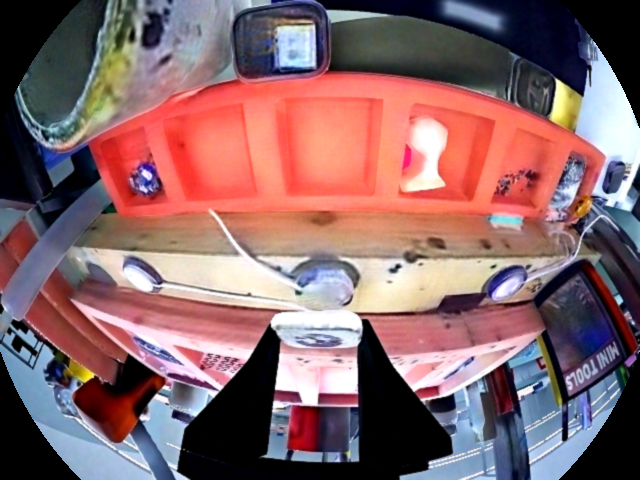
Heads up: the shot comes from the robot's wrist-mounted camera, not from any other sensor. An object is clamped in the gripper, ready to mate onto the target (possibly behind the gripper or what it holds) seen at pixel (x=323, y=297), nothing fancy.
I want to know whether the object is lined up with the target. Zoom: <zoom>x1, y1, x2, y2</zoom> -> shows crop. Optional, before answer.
<zoom>220, 230, 370, 380</zoom>
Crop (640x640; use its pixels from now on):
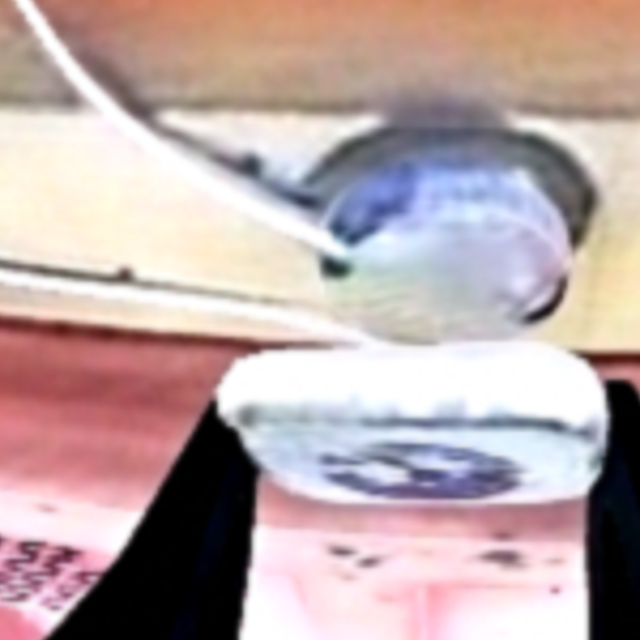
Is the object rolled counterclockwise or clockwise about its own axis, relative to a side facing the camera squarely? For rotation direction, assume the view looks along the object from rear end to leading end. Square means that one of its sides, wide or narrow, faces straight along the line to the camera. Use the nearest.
Counterclockwise
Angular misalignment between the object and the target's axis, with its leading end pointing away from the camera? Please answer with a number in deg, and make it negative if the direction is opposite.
-8
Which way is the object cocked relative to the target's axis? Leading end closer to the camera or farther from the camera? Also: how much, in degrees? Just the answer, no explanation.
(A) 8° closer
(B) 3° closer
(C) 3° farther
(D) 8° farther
A
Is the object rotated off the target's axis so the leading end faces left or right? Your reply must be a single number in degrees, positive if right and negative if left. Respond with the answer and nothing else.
1
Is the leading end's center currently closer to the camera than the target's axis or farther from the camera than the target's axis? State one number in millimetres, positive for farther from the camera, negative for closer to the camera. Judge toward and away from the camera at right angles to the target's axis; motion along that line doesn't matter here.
-0.3
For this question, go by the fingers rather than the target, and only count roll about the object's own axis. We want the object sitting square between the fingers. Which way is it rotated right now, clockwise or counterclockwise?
Right now it's rotated counterclockwise, by 14°.
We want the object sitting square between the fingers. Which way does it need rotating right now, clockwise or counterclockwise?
It needs rotating clockwise, by 14°.
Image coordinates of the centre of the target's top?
x=441, y=289
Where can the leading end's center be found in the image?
x=424, y=394
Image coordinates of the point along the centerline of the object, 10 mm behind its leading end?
x=420, y=469
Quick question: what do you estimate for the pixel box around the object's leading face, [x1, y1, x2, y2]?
[213, 327, 601, 440]
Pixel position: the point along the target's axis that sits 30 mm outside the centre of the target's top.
x=434, y=490
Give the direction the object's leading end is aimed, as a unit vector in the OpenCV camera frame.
[0.05, -0.75, 0.66]
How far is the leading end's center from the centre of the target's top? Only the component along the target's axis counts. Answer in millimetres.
16.8 mm
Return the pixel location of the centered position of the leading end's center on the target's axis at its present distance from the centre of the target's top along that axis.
x=437, y=396
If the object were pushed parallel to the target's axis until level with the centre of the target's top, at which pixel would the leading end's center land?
x=428, y=288
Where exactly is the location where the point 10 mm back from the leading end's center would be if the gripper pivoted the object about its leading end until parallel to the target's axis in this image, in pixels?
x=420, y=465
